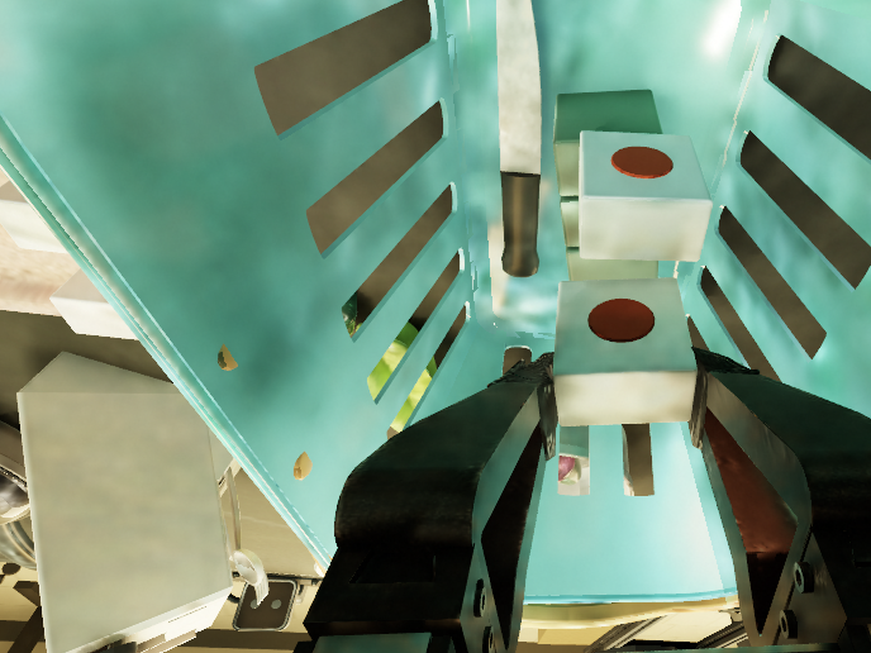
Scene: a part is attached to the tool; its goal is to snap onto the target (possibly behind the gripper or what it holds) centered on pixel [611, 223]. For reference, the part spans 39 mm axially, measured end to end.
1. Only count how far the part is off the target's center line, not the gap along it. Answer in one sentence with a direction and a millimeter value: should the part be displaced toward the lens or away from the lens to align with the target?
It should be displaced 2 mm toward the lens.

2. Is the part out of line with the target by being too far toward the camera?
No

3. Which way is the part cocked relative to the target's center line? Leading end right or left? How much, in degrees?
0 degrees

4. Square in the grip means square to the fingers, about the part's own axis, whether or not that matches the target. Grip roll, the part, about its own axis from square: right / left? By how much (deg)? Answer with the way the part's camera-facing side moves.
0 degrees

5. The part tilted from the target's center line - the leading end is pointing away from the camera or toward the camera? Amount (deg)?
Away, 4 degrees

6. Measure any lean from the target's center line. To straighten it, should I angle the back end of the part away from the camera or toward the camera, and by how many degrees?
Away from the camera, 4 degrees

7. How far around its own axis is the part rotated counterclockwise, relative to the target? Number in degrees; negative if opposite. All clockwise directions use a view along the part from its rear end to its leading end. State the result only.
-1

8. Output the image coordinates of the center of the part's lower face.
(618, 304)

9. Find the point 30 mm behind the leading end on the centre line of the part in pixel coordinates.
(623, 374)

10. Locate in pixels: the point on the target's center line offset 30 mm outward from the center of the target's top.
(616, 276)

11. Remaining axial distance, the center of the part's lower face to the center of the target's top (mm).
41 mm

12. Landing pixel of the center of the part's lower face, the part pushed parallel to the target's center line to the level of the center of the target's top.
(611, 228)
